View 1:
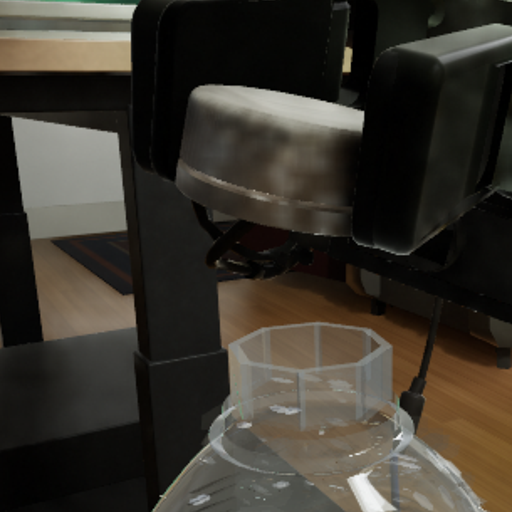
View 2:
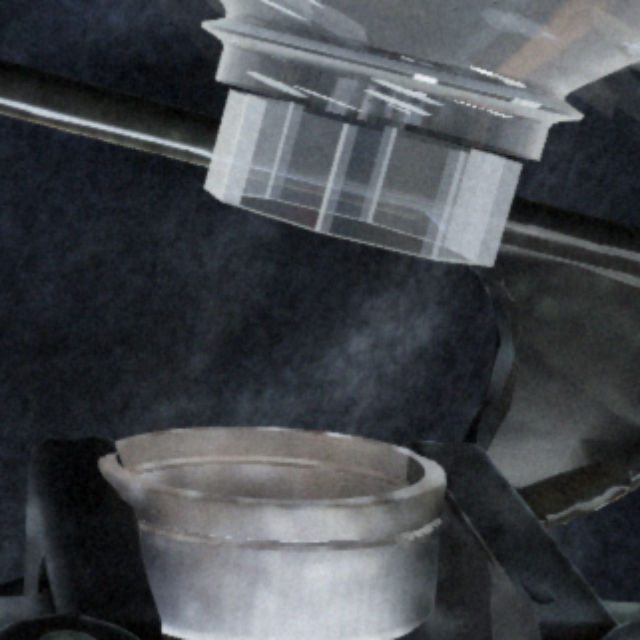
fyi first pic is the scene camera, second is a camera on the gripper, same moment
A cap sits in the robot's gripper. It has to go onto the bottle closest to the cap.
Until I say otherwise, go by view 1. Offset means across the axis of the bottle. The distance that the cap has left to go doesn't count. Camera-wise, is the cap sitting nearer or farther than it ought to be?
nearer

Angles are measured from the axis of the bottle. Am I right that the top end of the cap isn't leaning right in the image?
No

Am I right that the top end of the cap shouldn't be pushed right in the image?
Yes

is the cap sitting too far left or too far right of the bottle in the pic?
too far left

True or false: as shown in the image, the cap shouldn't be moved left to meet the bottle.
True

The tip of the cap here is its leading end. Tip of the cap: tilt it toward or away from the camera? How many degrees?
Toward, 5.2°

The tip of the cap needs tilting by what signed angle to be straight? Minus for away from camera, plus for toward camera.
+5.2°

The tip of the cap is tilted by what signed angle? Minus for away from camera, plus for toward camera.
-5.2°
